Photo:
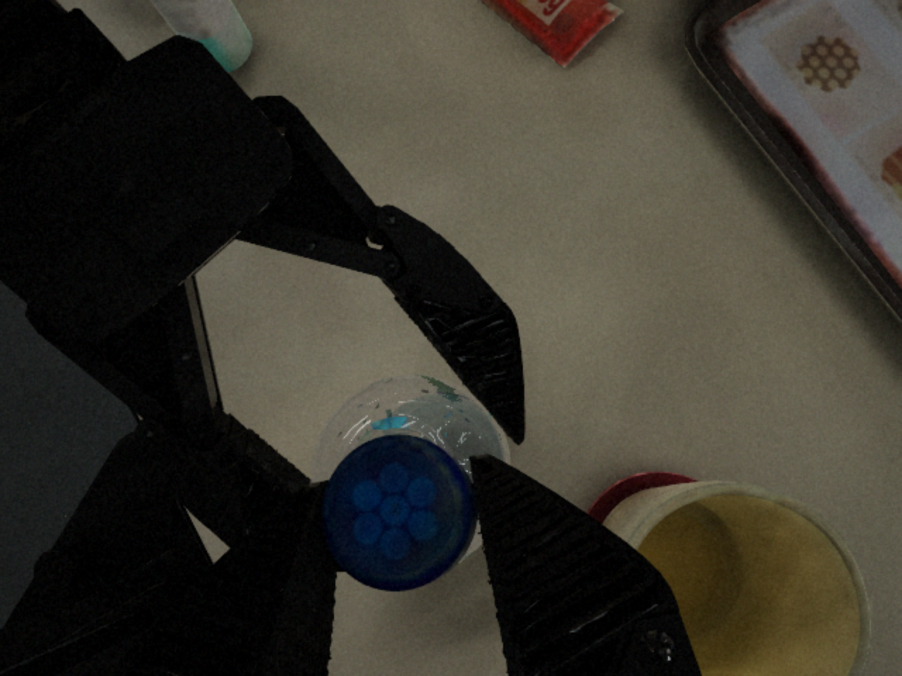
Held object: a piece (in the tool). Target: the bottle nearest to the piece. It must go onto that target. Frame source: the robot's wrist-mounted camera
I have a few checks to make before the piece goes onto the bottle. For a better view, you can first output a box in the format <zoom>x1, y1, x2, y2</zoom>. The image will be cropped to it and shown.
<zoom>310, 370, 560, 620</zoom>
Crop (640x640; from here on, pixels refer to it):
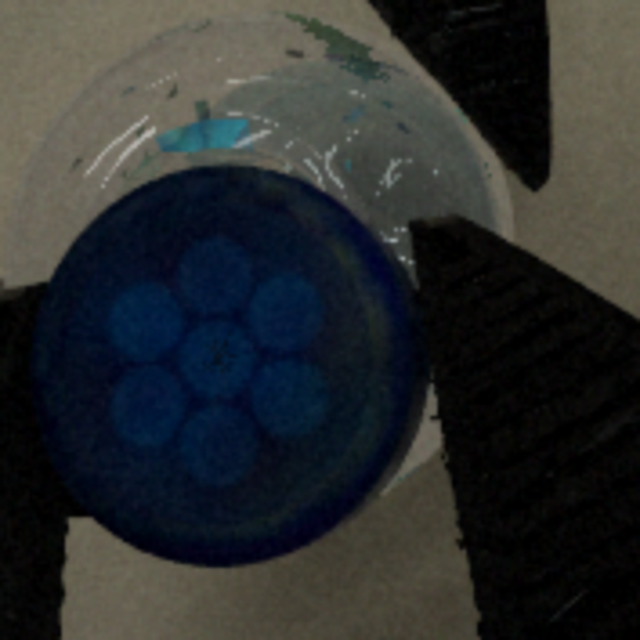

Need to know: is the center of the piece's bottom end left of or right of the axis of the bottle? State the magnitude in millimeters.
6.7 mm right

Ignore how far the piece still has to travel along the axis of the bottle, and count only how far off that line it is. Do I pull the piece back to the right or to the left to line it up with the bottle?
left

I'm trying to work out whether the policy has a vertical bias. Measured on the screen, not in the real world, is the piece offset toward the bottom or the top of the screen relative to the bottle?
Bottom

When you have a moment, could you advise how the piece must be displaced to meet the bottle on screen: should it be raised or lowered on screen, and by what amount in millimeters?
Raised, 6.2 mm

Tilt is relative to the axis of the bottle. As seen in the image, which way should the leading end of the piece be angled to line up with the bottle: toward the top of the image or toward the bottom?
top

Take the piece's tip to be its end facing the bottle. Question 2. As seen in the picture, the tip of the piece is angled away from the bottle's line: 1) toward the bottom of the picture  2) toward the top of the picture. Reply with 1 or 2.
1
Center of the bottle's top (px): (201, 280)
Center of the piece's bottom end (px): (249, 361)
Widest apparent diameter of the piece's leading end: 376 px
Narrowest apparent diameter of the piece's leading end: 356 px
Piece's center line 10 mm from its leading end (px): (230, 360)
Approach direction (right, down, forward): [0.07, 0.17, 0.98]
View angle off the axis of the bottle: 10°

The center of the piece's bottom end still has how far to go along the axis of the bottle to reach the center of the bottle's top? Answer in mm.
Unclear from nearly end-on: about 6 to 23 mm. A look from the side would help.
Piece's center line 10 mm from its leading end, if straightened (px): (233, 372)
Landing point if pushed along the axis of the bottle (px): (270, 347)
